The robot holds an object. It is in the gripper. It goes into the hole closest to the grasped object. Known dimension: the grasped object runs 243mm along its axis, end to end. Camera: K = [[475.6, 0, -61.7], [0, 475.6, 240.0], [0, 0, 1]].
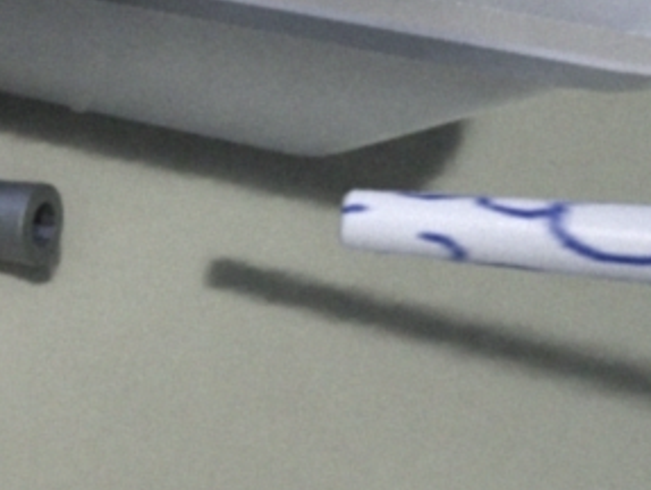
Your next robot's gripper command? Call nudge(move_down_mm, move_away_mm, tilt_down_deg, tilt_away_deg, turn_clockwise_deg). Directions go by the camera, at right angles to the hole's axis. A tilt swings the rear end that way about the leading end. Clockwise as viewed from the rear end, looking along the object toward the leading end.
nudge(5.1, -2.6, 0, 0, 0)
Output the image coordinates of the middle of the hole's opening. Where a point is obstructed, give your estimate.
(44, 225)
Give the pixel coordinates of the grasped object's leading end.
(339, 218)
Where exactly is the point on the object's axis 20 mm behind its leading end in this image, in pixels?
(618, 242)
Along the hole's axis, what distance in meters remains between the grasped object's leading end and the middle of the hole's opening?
0.0378 m
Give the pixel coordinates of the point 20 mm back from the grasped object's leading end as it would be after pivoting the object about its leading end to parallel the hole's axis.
(619, 240)
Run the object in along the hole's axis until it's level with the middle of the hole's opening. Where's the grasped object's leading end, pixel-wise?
(55, 195)
